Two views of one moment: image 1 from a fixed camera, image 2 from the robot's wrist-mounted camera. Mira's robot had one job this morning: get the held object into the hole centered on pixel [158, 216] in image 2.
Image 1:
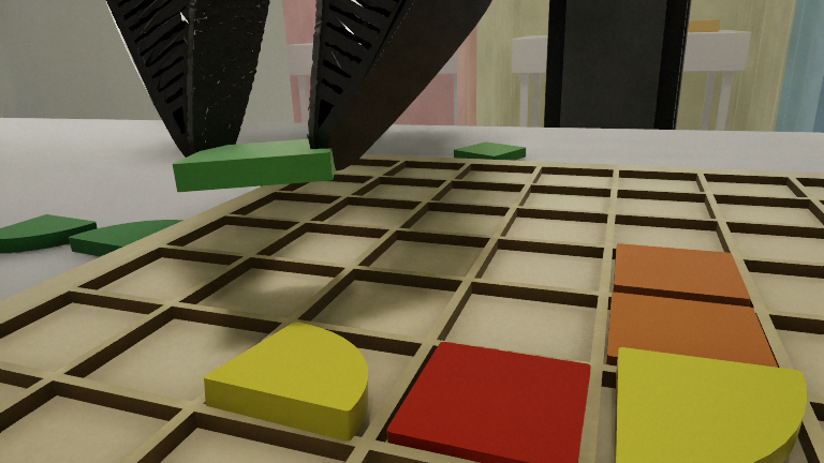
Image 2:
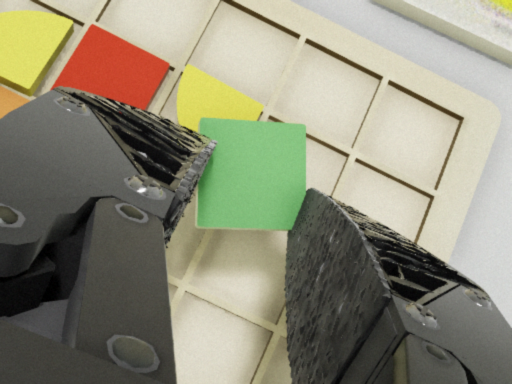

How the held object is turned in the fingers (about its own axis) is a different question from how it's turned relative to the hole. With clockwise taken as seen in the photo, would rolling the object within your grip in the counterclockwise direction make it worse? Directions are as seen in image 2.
Yes
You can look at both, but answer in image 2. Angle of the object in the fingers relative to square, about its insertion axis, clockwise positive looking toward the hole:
-23.1°
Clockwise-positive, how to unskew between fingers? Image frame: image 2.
+23.1°
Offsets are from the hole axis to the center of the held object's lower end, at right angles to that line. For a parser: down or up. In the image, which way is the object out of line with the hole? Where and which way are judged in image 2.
up
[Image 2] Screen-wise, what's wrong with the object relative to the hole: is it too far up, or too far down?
It's too far up on the screen.
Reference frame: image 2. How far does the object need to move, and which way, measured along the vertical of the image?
4.8 mm toward the bottom
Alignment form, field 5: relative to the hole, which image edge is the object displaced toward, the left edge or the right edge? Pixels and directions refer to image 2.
Right edge
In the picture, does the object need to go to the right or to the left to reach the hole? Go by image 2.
It needs to go to the left.
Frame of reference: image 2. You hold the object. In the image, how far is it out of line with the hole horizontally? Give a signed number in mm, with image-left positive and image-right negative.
-21.4 mm
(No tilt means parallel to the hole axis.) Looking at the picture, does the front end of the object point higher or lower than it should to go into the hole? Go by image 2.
higher
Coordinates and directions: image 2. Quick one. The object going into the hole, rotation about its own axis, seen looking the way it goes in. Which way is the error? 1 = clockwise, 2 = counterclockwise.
2
